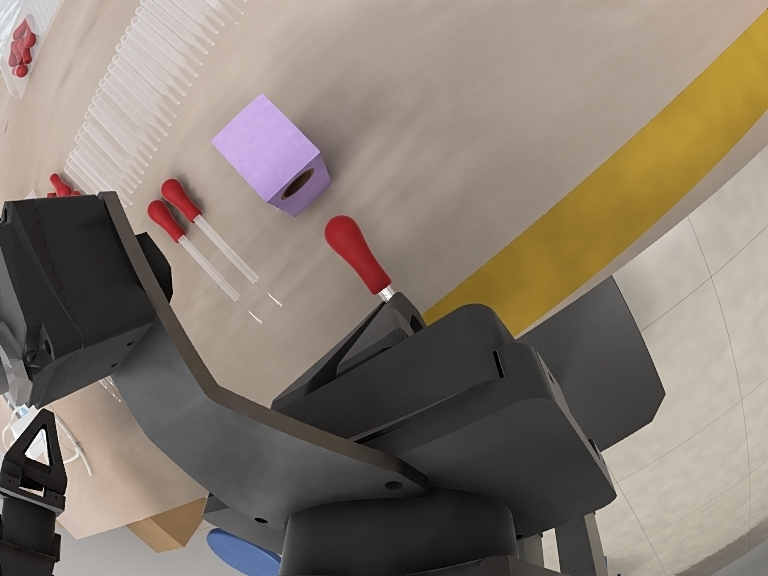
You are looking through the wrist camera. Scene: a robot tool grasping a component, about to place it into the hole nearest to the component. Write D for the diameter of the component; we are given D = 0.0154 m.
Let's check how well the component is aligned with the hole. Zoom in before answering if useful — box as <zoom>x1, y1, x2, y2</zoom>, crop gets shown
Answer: <zoom>240, 110, 450, 320</zoom>
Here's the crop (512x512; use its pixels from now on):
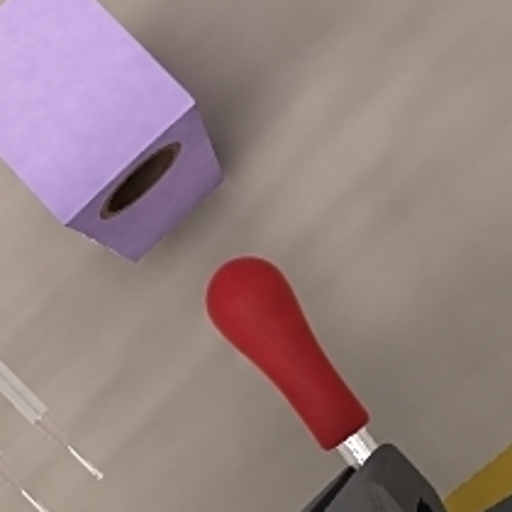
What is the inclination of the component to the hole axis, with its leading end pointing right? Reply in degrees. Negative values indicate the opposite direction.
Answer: 7
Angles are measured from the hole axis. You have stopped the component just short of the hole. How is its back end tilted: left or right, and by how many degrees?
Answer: Left, 7°
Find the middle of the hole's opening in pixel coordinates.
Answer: (140, 181)
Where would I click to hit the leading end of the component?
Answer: (222, 264)
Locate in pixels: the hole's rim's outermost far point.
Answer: (148, 188)
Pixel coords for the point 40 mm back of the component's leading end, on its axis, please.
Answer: (356, 445)
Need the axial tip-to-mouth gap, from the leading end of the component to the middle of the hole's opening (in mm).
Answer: 21 mm
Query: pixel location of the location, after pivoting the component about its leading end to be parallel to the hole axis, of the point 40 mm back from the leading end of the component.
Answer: (376, 428)
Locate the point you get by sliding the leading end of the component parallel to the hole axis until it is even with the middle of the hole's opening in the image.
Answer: (142, 180)
